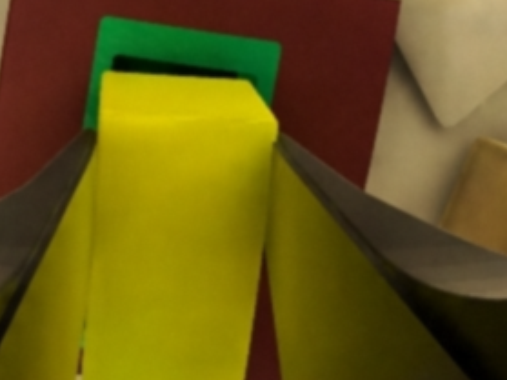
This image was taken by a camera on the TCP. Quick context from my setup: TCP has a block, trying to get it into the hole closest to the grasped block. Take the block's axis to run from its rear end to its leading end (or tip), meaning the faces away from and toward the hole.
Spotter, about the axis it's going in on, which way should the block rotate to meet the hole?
Clockwise
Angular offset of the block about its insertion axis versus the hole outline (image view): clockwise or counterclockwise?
counterclockwise
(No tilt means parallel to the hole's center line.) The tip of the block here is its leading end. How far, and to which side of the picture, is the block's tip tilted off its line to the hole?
4° to the right
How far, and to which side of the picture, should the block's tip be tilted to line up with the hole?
4° to the left
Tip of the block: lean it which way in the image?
Left
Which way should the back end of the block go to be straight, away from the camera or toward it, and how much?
Toward the camera, 2 degrees.
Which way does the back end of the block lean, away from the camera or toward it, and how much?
Away from the camera, 2 degrees.
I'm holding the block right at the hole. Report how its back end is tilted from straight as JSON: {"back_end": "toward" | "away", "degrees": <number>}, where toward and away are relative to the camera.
{"back_end": "away", "degrees": 2}
